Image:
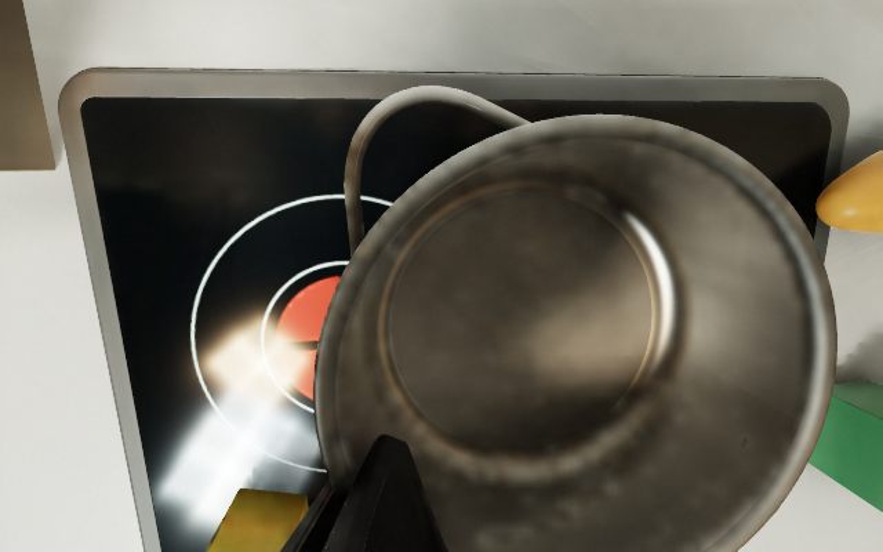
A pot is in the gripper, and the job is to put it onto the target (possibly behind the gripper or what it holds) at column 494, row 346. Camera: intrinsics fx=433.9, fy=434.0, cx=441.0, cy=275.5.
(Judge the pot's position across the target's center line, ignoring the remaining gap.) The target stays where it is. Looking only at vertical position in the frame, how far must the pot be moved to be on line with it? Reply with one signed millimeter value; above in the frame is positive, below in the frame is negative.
-12.9 mm
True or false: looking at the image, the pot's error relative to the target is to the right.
True
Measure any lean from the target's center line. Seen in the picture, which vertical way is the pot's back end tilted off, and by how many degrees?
Up, 2°
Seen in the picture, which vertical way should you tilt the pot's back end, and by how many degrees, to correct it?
Down, 2°
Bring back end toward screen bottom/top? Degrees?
Toward screen bottom, 2°
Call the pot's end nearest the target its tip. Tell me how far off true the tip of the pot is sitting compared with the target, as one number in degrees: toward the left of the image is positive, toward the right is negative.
-2°
